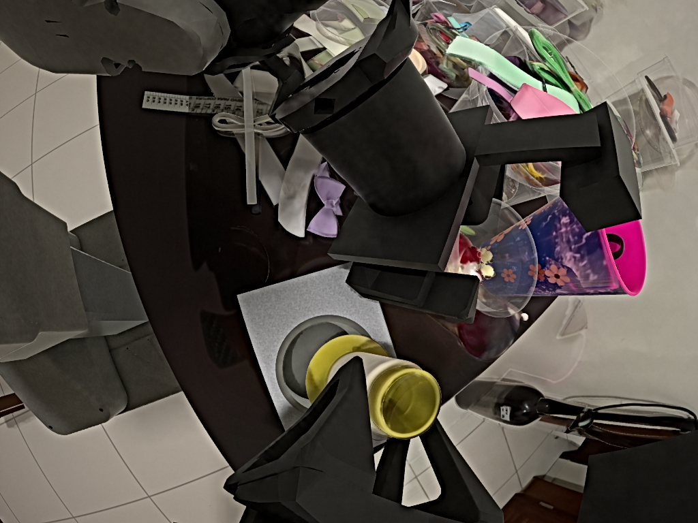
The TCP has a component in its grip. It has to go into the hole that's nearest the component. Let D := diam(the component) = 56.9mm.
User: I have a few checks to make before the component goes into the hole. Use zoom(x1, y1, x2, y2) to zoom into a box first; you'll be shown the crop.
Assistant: zoom(230, 270, 440, 480)
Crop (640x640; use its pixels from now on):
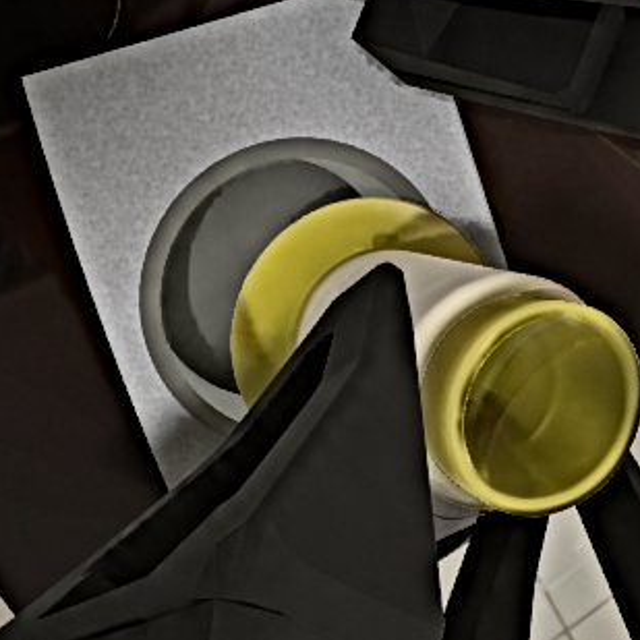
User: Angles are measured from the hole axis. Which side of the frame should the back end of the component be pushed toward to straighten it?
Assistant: Left
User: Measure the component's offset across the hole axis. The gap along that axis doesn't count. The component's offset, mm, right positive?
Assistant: 11.4 mm
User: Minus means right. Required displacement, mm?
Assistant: 11.4 mm
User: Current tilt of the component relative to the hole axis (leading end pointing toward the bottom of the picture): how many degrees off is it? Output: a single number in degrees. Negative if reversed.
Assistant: 3
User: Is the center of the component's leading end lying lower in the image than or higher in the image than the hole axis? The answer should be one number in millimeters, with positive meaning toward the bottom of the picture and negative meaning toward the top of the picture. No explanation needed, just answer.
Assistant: 6.9
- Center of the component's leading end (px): [372, 338]
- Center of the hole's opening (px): [303, 298]
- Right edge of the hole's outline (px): [436, 291]
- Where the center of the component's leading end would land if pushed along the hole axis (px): [356, 328]
